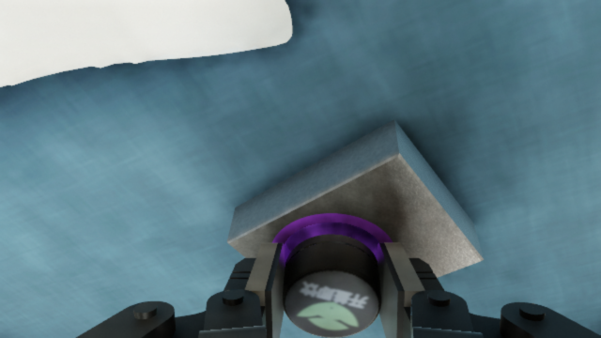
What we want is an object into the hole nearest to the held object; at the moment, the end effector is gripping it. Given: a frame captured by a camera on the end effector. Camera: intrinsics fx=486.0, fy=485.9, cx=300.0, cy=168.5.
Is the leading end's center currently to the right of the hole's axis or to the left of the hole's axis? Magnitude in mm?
0.2 mm left

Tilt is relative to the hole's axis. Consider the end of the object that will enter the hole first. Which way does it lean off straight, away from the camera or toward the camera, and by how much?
Away from the camera, 9°

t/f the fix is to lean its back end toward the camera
false

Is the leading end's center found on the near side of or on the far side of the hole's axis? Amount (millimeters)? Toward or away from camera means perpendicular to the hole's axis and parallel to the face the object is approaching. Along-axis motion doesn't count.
0.0 mm

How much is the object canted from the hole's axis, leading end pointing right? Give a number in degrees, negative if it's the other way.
-1
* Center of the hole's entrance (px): (332, 258)
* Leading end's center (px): (331, 270)
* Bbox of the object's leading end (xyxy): [285, 233, 378, 303]
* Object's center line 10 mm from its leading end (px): (331, 293)
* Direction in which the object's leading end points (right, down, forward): [0.06, -0.52, 0.86]
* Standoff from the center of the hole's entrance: 5.1 mm
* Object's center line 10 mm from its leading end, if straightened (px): (331, 296)
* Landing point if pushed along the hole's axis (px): (331, 258)
